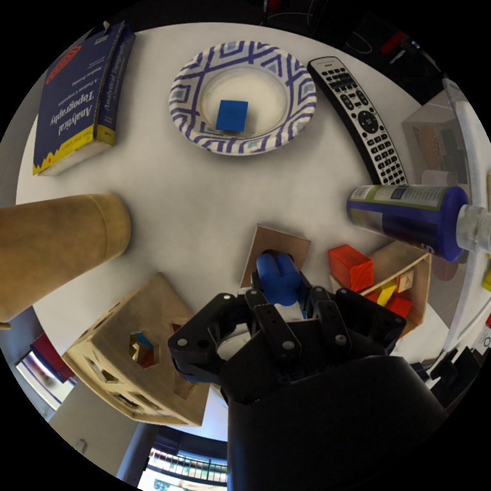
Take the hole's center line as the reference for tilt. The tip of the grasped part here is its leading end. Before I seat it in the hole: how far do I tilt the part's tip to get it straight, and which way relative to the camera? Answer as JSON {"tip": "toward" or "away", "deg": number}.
{"tip": "away", "deg": 6}

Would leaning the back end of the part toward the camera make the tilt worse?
No

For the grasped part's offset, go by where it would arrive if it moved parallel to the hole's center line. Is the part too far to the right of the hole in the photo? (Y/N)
N

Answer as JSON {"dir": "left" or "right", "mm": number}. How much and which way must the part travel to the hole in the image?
{"dir": "right", "mm": 2.2}

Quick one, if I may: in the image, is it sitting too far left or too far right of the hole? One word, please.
left

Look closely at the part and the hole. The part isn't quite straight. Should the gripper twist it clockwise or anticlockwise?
clockwise

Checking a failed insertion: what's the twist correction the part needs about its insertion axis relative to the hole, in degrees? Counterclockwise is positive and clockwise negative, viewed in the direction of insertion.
-13°
